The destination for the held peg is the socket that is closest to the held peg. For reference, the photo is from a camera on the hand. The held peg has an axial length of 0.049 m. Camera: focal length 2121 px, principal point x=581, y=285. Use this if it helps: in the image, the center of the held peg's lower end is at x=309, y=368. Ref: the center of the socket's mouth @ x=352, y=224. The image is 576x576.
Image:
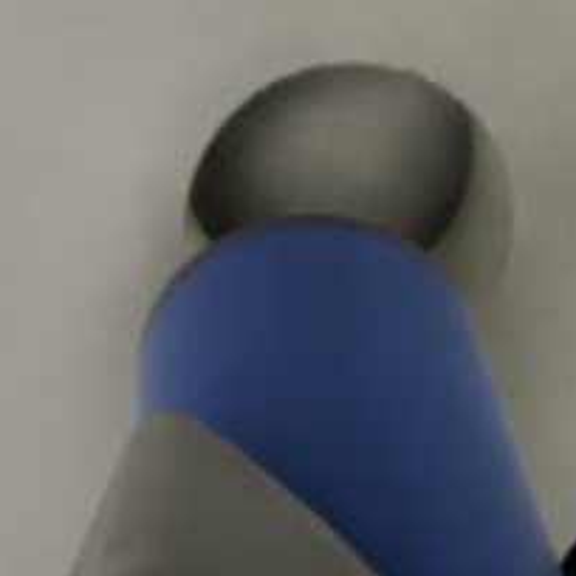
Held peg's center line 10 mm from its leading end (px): x=325, y=468
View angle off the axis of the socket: 18 degrees
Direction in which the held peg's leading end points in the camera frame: [-0.19, -0.40, 0.90]
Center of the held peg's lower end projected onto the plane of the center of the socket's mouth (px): x=292, y=297
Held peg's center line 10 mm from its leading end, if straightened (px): x=328, y=450
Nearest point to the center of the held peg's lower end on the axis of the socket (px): x=375, y=288
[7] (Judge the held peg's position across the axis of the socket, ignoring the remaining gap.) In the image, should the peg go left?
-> No
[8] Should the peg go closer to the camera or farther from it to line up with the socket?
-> Closer
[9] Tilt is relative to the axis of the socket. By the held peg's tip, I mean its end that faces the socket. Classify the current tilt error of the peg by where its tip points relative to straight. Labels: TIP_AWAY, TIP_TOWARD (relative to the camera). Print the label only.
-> TIP_TOWARD
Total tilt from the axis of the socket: 5 degrees
